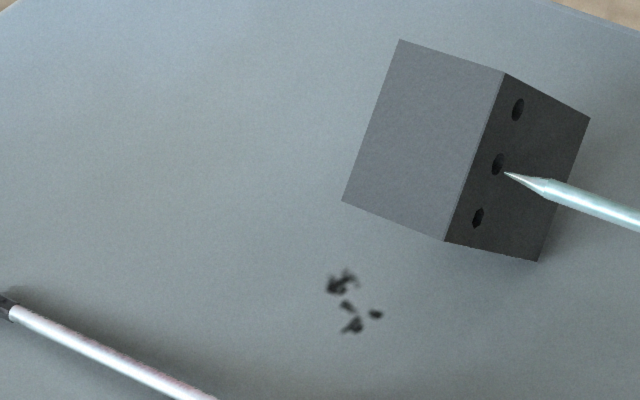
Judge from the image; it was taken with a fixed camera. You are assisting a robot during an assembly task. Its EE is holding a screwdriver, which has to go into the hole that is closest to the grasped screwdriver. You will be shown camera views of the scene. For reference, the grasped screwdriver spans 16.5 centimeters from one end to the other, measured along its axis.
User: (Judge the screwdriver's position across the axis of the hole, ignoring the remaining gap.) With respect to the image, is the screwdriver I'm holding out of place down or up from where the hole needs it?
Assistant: down
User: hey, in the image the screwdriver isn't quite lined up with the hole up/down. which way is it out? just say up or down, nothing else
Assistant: down
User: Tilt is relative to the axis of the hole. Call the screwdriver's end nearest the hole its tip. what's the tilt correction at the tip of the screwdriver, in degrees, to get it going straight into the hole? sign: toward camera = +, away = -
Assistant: -5.0°
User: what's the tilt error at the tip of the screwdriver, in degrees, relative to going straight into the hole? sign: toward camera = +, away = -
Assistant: +5.0°
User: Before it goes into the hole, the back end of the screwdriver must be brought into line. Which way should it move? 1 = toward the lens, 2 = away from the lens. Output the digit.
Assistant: 1
